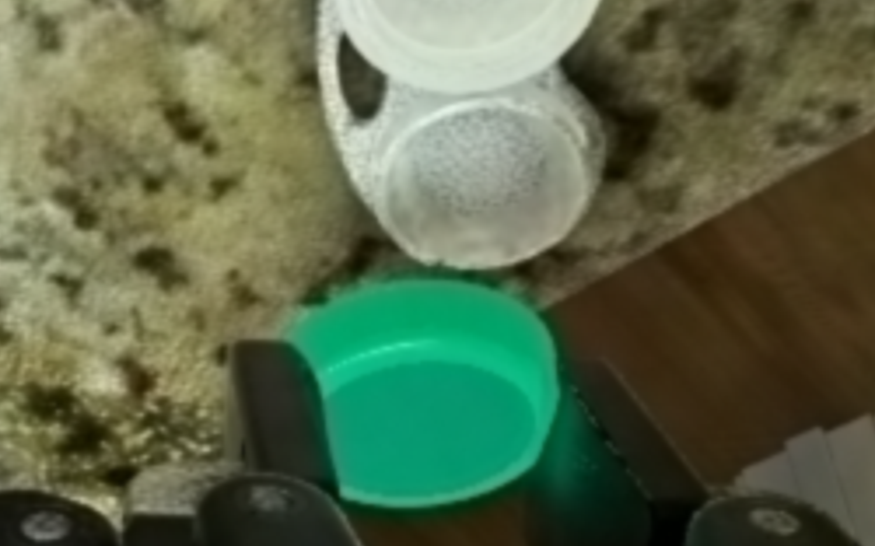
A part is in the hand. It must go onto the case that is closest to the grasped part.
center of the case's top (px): (481, 190)
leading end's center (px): (410, 371)
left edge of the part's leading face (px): (271, 387)
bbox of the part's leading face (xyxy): [270, 276, 554, 453]
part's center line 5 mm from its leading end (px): (415, 406)
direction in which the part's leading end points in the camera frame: [0.05, -0.75, 0.66]
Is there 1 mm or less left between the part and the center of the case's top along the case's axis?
no
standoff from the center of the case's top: 37.1 mm
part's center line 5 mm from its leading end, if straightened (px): (411, 402)
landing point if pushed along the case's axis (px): (400, 174)
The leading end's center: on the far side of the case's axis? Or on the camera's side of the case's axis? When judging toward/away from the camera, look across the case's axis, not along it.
camera's side
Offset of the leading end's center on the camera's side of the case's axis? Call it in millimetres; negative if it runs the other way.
3.8
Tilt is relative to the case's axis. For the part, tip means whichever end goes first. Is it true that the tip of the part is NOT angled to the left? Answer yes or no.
no
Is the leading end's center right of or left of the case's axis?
left
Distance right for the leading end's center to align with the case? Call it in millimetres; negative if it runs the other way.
9.9
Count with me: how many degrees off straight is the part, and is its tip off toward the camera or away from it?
7.7 degrees, toward the camera.
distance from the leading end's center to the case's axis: 10.6 mm
